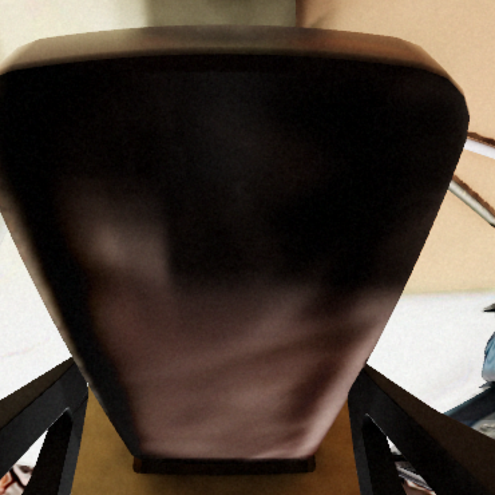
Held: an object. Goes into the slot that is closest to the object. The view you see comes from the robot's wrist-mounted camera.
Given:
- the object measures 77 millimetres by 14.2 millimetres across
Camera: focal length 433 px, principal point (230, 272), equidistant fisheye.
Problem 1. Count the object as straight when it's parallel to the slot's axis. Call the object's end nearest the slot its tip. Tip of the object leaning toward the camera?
No

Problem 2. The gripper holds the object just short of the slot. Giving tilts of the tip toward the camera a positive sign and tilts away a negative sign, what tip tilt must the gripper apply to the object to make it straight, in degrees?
+2°

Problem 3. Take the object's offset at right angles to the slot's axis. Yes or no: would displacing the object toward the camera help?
Yes

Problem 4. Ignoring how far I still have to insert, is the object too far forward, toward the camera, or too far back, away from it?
It's too far back.

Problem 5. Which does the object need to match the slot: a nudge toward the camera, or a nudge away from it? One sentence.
It needs a nudge toward the camera.
